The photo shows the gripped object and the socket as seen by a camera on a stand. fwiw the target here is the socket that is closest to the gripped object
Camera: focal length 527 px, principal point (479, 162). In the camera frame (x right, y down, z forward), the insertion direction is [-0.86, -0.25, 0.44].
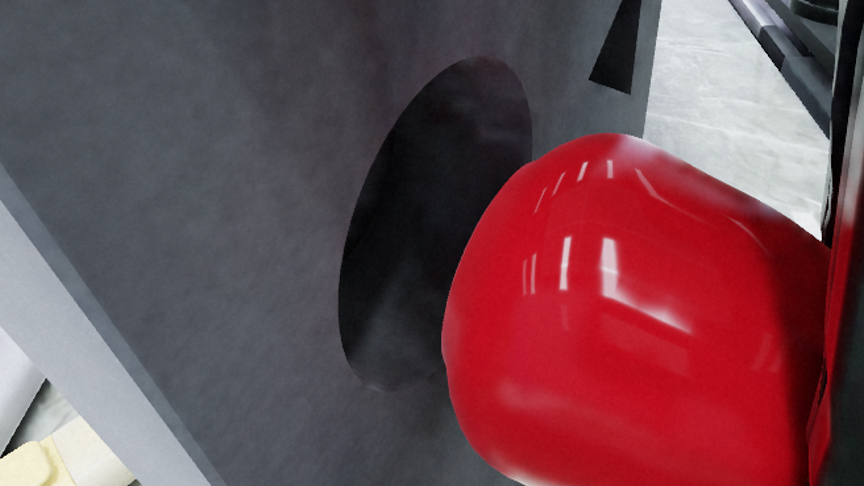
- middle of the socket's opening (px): (459, 224)
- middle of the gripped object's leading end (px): (489, 257)
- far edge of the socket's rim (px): (513, 247)
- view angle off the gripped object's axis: 72°
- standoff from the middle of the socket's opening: 4.5 mm
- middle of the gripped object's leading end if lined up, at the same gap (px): (491, 236)
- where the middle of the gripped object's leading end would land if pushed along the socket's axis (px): (457, 245)
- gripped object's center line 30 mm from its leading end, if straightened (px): (769, 363)

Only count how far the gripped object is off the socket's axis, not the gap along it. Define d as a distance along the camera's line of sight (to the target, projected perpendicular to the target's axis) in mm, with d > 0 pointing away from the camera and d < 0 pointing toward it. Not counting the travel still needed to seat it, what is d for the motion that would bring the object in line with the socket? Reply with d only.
-1.6

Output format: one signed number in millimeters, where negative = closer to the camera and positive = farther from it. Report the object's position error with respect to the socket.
1.6

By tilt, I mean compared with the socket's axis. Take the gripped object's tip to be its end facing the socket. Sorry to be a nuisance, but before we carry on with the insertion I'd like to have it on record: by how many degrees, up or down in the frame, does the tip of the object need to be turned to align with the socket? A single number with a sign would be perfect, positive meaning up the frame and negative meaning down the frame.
-4°

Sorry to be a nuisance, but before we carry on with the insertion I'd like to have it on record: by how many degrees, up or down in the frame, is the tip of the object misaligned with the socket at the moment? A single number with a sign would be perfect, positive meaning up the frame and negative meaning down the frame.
+4°

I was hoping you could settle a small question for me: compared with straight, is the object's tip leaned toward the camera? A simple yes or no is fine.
Yes

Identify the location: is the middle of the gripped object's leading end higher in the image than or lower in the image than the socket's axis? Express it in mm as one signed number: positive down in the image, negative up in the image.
2.5
